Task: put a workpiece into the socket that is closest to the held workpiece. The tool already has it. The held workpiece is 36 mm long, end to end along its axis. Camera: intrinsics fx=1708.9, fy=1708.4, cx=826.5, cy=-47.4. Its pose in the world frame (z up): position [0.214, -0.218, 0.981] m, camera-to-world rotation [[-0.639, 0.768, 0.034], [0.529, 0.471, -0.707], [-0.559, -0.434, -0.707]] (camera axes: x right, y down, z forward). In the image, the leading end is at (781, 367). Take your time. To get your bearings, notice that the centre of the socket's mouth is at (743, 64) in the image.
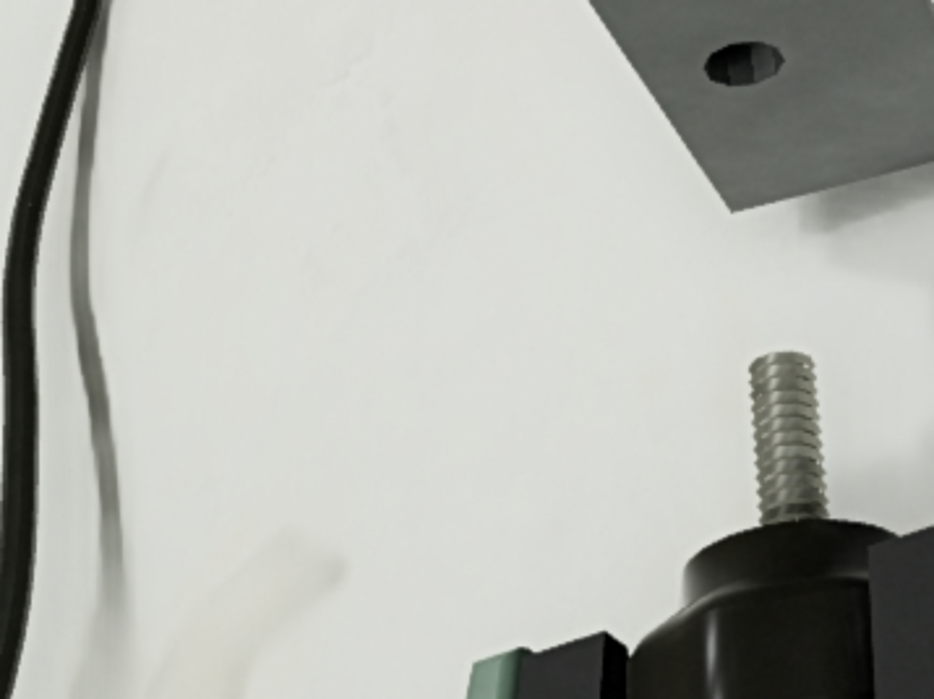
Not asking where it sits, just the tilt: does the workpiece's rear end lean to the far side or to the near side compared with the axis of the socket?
Near side
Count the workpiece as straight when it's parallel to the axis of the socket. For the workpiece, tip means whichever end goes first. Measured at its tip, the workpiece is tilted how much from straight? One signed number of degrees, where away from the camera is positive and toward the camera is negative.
+5°
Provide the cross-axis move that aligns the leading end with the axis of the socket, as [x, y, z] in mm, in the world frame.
[-0.1, 0.1, -0.5]
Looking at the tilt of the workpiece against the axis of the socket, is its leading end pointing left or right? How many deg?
Right, 3 deg
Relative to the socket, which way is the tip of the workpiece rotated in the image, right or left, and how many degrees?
Right, 3 degrees
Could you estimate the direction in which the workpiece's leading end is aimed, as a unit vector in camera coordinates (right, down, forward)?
[-0.09, -0.74, 0.67]
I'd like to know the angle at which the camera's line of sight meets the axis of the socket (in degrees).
57 deg
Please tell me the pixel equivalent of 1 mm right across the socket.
10.5
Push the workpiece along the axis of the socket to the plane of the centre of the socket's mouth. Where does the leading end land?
(740, 62)
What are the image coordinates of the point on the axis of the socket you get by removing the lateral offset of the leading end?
(785, 368)
